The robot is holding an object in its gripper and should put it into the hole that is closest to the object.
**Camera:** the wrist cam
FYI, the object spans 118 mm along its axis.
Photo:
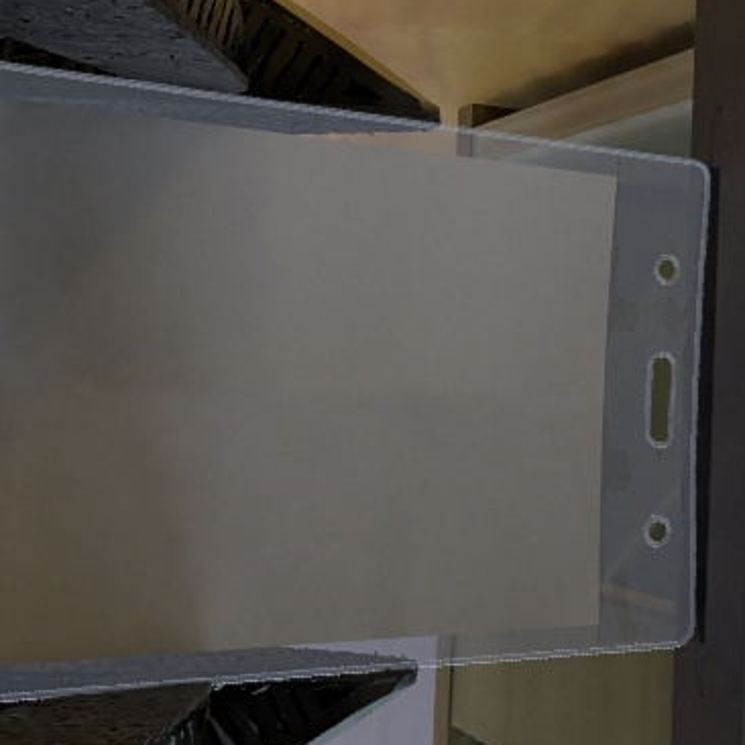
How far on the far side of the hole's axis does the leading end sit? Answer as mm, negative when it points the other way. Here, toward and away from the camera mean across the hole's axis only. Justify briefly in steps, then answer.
Leading end at x=700, y=400, hole at x=704, y=396
Gap along the axis ≈ 0.8 mm
Pushed straight in, it lands at x=704, y=400
Its miss has a component of 0.4 px to the near side
Scale that way ≈ 3.3 px/mm
Offset = 0.4 / 3.3 = 0.1 mm
Answer: -0.1
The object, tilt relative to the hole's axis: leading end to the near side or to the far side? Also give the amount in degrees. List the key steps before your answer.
Leading end at x=700, y=400
50 mm back along its center line: x=404, y=391
If it were straight, that would be at x=392, y=391
The difference has a component of 10.6 px to the near side
At about 2.42 px/mm, that's 10.6 / 2.42 = 4.4 mm
Its tail end leans asin(4.4 / 50) = 5° that way, so its leading end points to the far side
Answer: far side, 5°
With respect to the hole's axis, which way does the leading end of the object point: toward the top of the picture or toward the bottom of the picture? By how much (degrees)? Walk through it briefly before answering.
Leading end at x=700, y=400
50 mm back along its center line: x=404, y=391
If it were straight, that would be at x=392, y=391
The difference has a component of 0.7 px toward the top of the picture
At about 7.25 px/mm, that's 0.7 / 7.25 = 0.1 mm
Its tail end leans asin(0.1 / 50) = 0° that way
Answer: 0°
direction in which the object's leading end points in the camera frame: [0.83, 0.08, 0.55]
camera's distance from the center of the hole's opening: 23.3 cm
